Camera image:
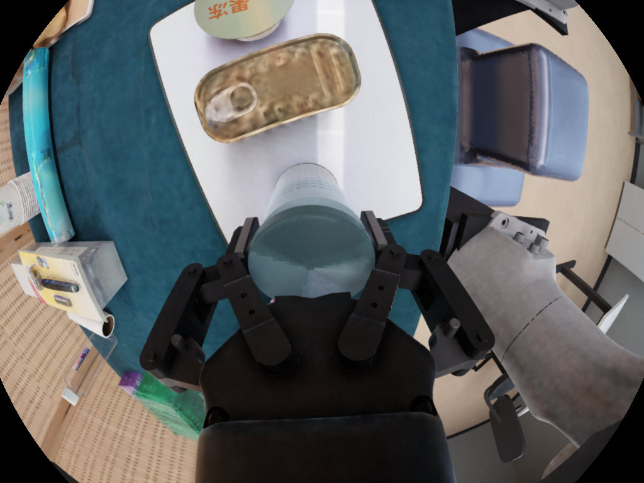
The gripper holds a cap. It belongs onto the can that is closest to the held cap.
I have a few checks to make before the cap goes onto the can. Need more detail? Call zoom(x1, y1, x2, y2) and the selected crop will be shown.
zoom(200, 130, 410, 340)
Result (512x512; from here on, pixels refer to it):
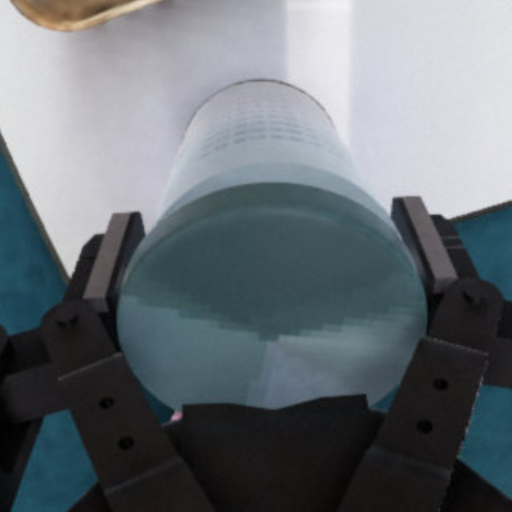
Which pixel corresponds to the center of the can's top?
(274, 295)
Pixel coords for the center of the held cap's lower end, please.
(271, 311)
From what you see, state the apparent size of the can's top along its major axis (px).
273
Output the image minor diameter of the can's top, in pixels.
238
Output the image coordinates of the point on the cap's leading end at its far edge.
(280, 405)
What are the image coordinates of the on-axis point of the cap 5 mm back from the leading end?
(272, 326)
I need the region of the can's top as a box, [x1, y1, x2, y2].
[138, 162, 410, 401]
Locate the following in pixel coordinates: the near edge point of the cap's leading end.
(259, 180)
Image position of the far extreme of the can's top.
(283, 402)
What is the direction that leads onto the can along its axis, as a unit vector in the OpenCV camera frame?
[-0.08, -0.46, 0.89]
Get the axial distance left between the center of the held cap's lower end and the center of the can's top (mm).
8
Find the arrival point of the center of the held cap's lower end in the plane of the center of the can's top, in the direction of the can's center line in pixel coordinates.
(270, 294)
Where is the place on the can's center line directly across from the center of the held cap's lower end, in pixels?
(276, 313)
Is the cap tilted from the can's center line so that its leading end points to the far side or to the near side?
Near side
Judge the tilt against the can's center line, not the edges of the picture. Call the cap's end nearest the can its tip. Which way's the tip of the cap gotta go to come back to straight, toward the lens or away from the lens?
Away
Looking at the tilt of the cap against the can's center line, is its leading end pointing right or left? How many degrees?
2 degrees right
